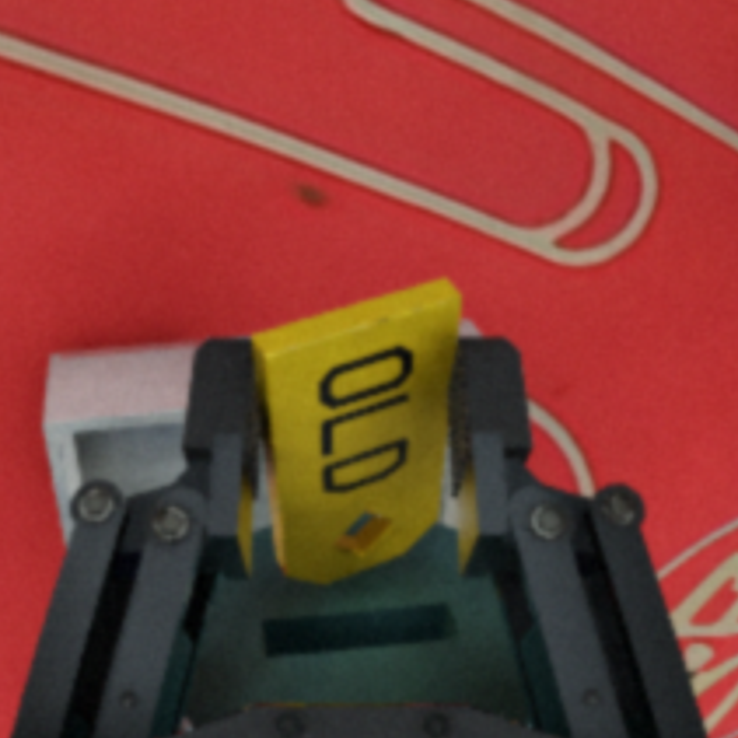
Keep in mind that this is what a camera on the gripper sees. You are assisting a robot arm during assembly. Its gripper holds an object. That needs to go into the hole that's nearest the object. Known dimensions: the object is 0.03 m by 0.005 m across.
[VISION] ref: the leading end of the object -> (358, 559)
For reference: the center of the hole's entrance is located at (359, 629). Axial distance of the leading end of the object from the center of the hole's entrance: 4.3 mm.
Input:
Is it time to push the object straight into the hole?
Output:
No. Tilt the object's rear end 14 degrees away from the camera, pivoting on its leading end. Twist it 17 degrees clockwise, as seen from its rear end. Move the object 14 mm toward the camera. Then slide it straight in.

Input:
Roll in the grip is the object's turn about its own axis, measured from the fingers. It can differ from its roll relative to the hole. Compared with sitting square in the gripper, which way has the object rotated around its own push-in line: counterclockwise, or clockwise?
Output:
It has rotated counterclockwise, by 25 degrees.
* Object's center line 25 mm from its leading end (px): (358, 473)
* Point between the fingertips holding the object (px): (356, 360)
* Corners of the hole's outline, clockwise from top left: (261, 620), (448, 602), (459, 637), (264, 657)
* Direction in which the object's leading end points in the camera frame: [-0.04, 0.70, 0.71]
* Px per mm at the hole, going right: 5.7
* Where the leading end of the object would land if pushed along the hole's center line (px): (358, 577)
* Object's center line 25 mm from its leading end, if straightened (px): (359, 448)
